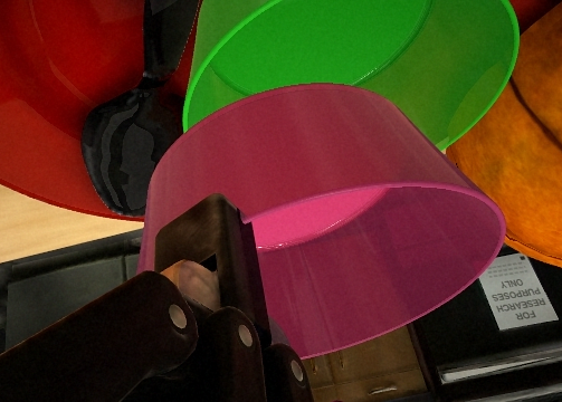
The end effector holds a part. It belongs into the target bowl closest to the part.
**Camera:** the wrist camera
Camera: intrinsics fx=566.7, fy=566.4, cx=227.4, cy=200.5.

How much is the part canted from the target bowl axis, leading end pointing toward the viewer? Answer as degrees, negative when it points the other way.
-2.3
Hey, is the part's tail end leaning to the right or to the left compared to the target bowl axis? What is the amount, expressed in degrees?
Right, 2.9°
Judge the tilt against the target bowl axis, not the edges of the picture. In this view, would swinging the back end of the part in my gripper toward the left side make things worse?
No
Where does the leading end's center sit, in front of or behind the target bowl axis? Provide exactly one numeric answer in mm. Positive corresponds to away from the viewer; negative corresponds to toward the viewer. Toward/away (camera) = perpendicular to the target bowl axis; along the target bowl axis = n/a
6
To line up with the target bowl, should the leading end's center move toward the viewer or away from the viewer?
Toward
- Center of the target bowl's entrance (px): (347, 107)
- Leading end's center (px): (279, 177)
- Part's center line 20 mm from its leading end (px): (294, 223)
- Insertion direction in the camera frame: [-0.17, -0.84, 0.51]
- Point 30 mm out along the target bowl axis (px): (372, 175)
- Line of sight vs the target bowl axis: 53.6°
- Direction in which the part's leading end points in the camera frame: [-0.20, -0.81, 0.55]
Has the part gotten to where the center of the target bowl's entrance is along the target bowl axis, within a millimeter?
No
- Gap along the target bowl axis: 16 mm
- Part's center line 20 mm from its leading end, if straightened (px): (291, 224)
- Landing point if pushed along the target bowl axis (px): (270, 142)
